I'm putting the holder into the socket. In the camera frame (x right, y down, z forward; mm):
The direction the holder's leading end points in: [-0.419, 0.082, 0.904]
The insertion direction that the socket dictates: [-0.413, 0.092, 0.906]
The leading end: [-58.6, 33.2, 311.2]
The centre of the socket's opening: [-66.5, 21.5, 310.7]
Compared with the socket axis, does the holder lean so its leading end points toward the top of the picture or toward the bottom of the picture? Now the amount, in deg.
0.5° up
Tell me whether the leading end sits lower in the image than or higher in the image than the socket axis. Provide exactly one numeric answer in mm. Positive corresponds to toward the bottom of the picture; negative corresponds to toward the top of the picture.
+12
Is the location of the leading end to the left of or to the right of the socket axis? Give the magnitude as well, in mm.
8 mm right
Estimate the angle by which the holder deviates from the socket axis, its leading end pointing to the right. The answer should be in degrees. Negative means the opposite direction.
-0.4
